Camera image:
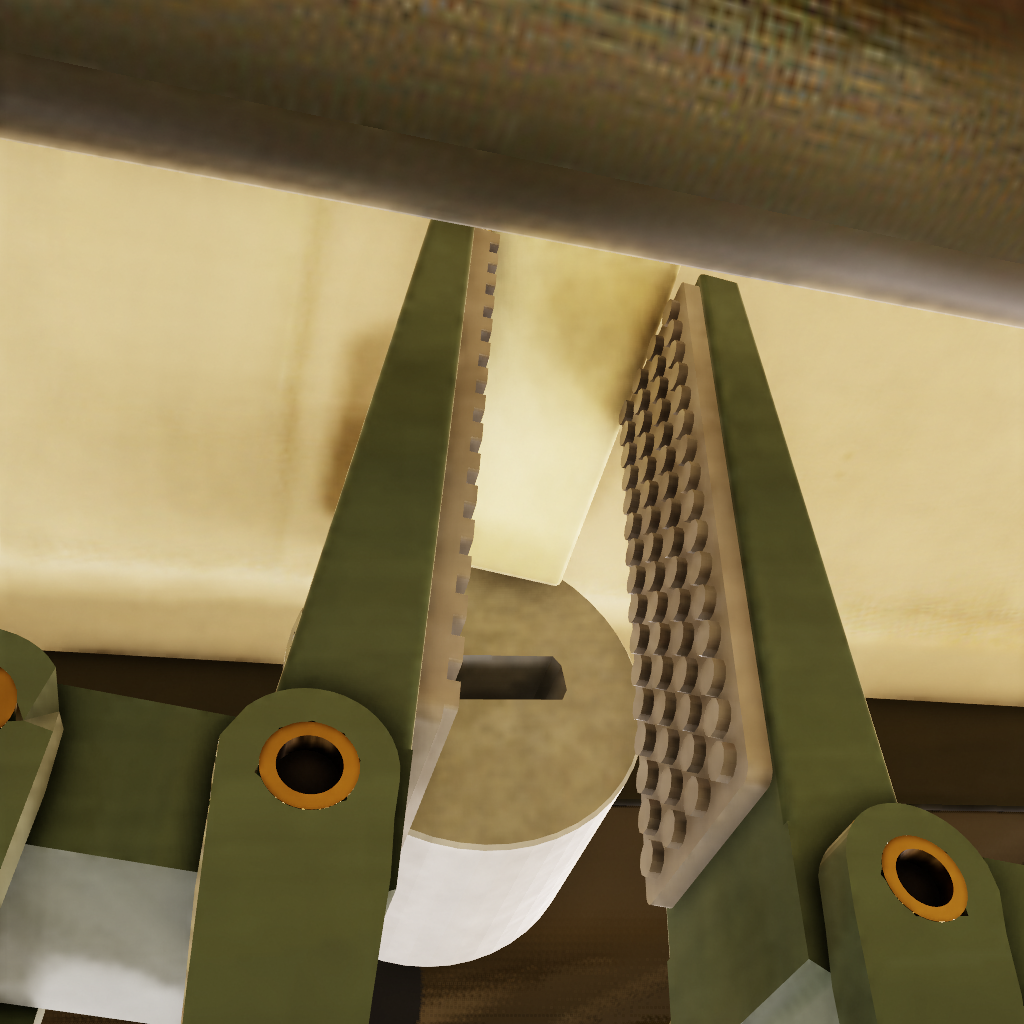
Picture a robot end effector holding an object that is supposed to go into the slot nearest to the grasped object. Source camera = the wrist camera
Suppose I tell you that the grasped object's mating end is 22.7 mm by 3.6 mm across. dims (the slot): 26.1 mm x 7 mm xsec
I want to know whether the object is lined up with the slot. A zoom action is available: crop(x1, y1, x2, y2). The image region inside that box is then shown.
crop(170, 250, 790, 870)
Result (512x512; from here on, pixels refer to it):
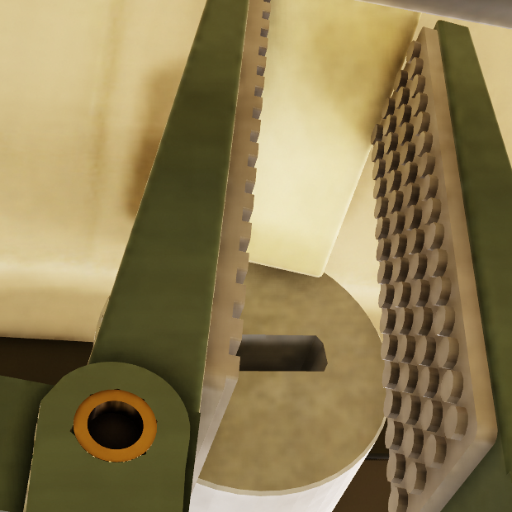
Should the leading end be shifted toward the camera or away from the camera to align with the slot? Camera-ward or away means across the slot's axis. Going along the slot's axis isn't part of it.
toward
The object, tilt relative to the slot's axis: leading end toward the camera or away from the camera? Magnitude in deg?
toward, 10°
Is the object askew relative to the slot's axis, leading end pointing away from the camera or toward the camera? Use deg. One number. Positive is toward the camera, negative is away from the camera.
10
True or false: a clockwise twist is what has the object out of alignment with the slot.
True
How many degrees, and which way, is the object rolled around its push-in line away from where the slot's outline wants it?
13° clockwise.
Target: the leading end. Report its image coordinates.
[258, 260]
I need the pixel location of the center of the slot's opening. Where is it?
[248, 352]
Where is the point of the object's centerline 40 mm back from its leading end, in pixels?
[325, 53]
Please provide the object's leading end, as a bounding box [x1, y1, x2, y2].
[193, 240, 321, 281]
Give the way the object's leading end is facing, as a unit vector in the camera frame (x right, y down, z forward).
[-0.26, 0.79, 0.55]
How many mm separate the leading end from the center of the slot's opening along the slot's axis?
2 mm
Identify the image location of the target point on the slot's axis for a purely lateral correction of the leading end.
[251, 344]
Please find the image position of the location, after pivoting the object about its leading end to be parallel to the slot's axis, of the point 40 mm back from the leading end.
[322, 78]
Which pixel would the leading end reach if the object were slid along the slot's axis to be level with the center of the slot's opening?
[255, 268]
